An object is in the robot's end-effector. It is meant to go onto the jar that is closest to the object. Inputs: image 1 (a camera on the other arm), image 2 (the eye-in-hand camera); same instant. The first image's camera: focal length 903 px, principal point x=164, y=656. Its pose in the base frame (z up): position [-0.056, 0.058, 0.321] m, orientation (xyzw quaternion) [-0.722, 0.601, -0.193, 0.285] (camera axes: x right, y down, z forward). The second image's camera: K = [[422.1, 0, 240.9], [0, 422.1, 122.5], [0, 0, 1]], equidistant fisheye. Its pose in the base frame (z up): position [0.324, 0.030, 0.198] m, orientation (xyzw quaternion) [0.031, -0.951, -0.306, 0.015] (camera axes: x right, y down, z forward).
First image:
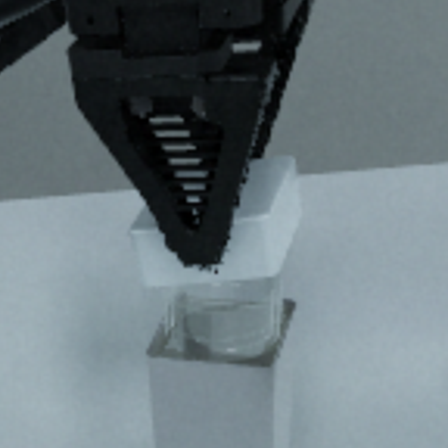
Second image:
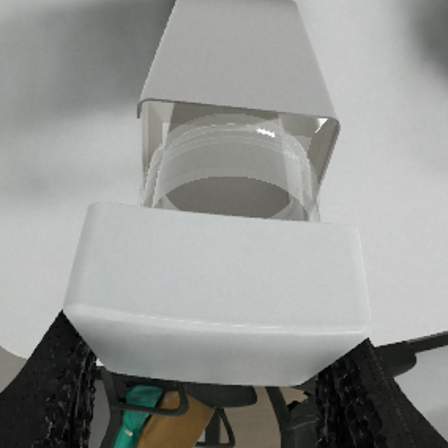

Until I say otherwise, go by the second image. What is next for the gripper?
Swing the object's rear end 9° toward the viewer, pivoting on its leading end. Shift the object 3 mm to the right. Then guide it straight on.
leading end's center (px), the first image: x=222, y=249
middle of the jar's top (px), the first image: x=222, y=283
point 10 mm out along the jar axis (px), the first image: x=221, y=261
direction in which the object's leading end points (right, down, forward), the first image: [0.22, 0.67, 0.71]
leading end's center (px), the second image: x=215, y=274
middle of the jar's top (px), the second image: x=229, y=235
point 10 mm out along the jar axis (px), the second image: x=228, y=263
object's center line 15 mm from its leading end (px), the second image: x=212, y=328
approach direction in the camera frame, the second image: [-0.01, -0.58, 0.81]
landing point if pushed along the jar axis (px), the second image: x=216, y=234
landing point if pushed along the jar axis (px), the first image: x=223, y=279

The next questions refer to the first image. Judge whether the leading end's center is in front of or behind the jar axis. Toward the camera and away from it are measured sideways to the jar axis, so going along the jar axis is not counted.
behind

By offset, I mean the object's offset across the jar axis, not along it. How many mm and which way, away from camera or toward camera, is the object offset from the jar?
3 mm away from the camera.

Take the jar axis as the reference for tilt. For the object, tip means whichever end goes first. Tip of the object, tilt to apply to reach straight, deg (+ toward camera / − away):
-3°

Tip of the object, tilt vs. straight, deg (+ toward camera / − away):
3°
